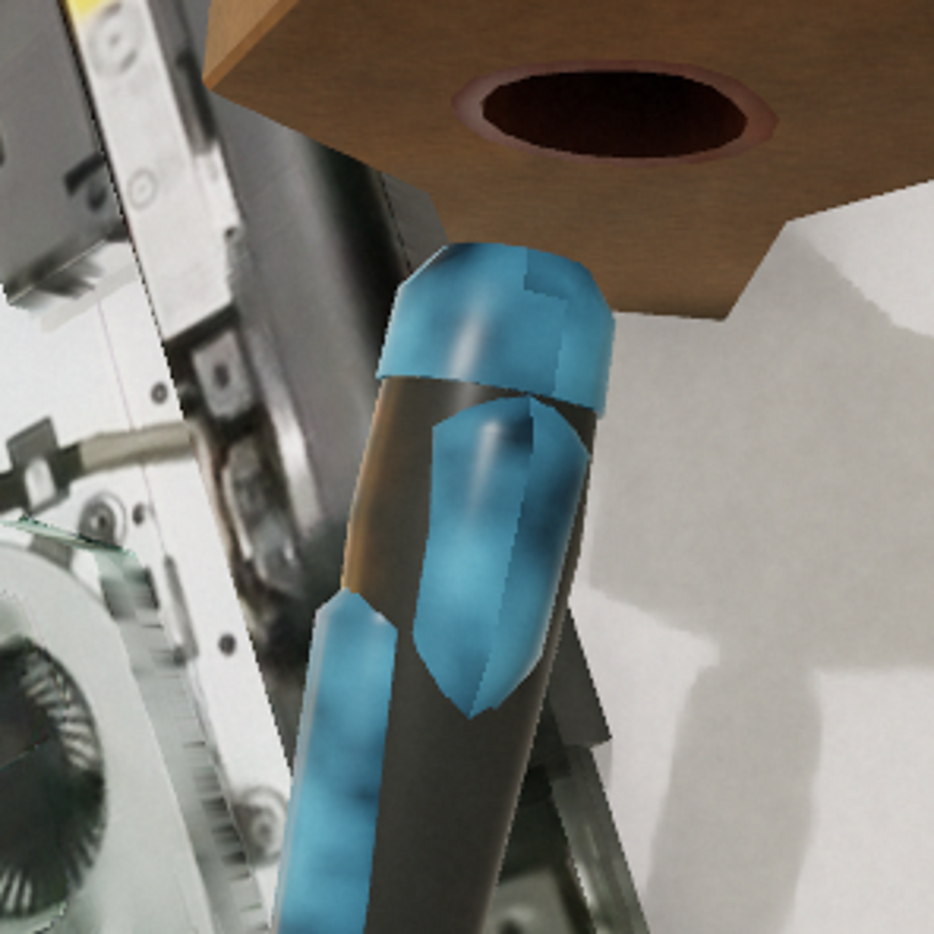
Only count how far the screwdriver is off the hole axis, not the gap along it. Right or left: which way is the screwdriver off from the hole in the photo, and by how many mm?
Left, 5.2 mm
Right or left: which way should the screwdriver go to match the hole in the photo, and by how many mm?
Right, 5.2 mm
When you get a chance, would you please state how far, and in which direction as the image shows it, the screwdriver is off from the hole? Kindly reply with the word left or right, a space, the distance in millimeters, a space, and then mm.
left 5.2 mm
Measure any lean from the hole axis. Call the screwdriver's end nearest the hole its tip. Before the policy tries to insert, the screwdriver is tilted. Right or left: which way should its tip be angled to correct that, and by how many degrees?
Left, 3.5 degrees
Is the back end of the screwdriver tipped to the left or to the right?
left
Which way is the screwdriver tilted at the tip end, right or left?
Right
